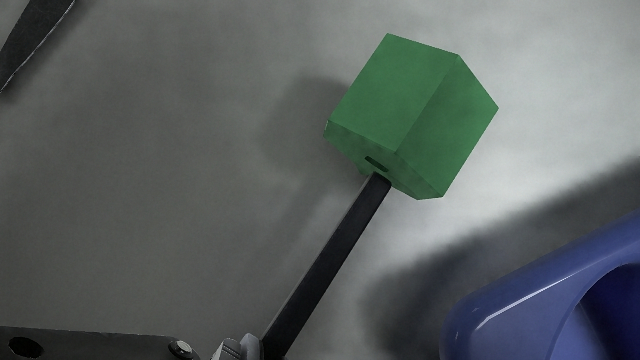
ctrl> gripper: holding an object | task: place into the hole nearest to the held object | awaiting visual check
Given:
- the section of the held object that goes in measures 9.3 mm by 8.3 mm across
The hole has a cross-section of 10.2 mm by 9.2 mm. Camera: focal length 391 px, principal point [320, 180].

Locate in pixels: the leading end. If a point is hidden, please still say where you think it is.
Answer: [383, 176]

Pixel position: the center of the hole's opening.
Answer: [376, 164]

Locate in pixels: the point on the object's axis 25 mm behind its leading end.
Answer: [347, 230]

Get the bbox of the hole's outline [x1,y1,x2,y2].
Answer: [364, 156, 389, 172]

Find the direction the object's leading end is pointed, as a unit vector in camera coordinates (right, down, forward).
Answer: [0.55, -0.83, 0.06]

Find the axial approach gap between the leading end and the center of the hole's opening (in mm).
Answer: 2

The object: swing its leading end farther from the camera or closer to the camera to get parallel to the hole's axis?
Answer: farther

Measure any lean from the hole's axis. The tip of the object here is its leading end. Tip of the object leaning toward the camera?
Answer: Yes

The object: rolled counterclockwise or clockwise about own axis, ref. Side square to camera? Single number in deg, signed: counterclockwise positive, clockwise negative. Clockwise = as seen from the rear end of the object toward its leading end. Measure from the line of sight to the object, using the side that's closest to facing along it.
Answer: -13

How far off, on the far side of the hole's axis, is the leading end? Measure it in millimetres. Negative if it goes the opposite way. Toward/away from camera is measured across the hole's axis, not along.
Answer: +2

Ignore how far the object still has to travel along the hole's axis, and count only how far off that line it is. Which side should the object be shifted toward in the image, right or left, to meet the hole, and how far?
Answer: Left, 5 mm

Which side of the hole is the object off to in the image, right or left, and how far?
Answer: Right, 5 mm

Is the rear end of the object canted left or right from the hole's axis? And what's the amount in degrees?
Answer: 0°

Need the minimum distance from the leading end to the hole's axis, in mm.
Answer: 5

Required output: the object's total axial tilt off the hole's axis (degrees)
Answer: 2
